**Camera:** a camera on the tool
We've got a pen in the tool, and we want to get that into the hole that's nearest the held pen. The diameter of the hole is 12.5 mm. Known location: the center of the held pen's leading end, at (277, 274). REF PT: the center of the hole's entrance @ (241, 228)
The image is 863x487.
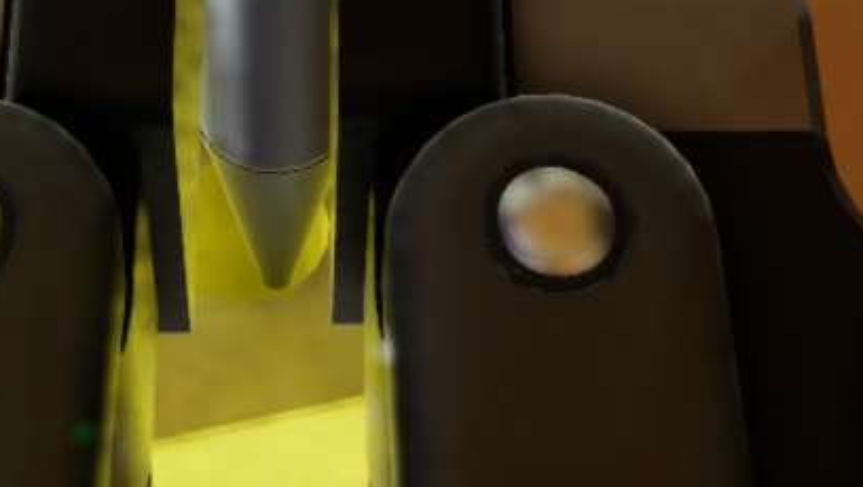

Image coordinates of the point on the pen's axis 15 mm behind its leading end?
(276, 147)

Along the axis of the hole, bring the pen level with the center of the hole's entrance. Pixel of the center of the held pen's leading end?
(276, 300)

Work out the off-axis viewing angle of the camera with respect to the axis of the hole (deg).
35

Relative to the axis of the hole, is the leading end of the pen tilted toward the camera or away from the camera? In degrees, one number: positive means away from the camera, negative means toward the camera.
1

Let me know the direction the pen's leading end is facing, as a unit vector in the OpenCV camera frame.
[-0.07, 0.68, 0.73]

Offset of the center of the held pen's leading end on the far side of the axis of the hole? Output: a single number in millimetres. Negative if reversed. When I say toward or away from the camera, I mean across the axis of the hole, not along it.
-6

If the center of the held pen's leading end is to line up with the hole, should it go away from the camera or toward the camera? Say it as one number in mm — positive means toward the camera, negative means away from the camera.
-6
